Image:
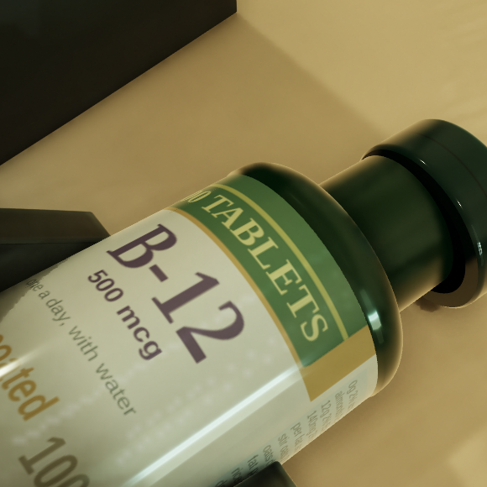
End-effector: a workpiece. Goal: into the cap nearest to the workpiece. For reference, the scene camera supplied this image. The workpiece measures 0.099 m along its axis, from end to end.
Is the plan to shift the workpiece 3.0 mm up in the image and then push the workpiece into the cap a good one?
No. That move goes the wrong way. Shift the workpiece 3.0 mm down in the image. Then guide it straight in.
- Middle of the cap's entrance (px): (413, 230)
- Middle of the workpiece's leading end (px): (401, 221)
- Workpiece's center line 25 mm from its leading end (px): (307, 281)
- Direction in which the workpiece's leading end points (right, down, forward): [0.72, -0.47, 0.51]
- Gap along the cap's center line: 1.1 mm
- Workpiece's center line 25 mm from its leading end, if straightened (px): (306, 281)
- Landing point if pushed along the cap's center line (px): (405, 219)
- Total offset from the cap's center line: 3.0 mm
